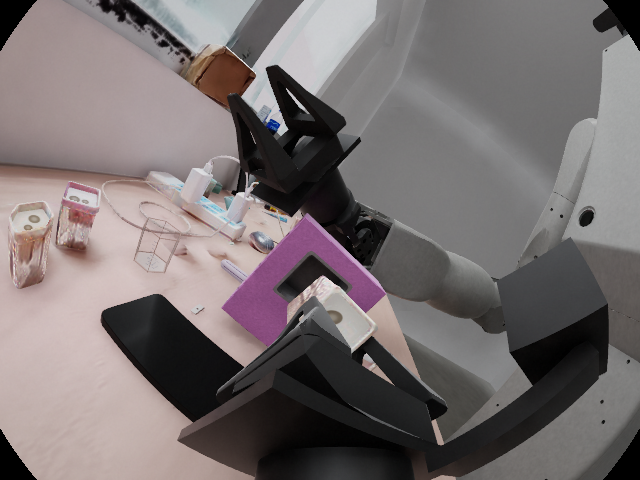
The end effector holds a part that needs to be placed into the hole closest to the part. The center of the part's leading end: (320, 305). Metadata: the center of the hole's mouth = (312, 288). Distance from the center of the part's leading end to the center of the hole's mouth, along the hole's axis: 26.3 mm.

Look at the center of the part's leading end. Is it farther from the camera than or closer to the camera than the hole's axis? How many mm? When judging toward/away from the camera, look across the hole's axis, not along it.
4 mm farther

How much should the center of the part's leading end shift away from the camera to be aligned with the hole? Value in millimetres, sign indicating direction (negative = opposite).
-4

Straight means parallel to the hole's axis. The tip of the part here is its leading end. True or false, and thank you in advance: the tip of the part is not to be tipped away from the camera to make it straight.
True

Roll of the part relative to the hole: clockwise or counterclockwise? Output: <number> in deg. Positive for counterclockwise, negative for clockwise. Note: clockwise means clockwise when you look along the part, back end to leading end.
-6

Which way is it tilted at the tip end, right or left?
left

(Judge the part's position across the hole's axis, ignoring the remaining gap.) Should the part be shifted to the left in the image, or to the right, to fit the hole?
It should be shifted to the left.

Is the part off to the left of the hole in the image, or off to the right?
It's off to the right.
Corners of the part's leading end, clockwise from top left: (286, 305), (323, 272), (352, 305), (317, 336)
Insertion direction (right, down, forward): [-0.01, -0.18, 0.98]
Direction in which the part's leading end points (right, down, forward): [-0.18, -0.08, 0.98]
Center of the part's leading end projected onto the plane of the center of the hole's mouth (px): (319, 293)
